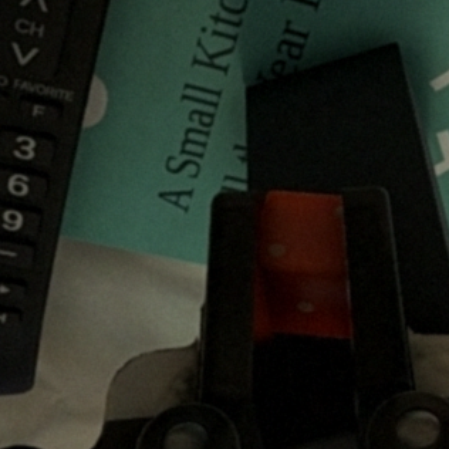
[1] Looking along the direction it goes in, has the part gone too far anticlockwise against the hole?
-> No
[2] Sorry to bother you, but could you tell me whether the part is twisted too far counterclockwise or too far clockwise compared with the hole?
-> Clockwise
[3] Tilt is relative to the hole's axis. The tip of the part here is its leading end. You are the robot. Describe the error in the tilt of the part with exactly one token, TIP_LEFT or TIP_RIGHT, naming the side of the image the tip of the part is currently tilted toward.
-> TIP_LEFT
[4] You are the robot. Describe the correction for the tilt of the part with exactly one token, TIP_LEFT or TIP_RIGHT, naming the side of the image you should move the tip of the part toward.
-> TIP_RIGHT
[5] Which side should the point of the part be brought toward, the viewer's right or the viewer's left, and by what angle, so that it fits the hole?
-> The viewer's right, 10.9°
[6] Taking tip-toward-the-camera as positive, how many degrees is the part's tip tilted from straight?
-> -12.3 degrees
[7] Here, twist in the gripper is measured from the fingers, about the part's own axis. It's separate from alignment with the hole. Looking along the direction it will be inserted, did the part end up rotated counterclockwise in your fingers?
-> No
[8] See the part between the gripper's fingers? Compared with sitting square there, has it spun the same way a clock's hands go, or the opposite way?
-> It has spun the same way as a clock's hands, by 10.6°.
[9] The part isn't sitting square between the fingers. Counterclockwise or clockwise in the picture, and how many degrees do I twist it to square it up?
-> Counterclockwise, 10.6°
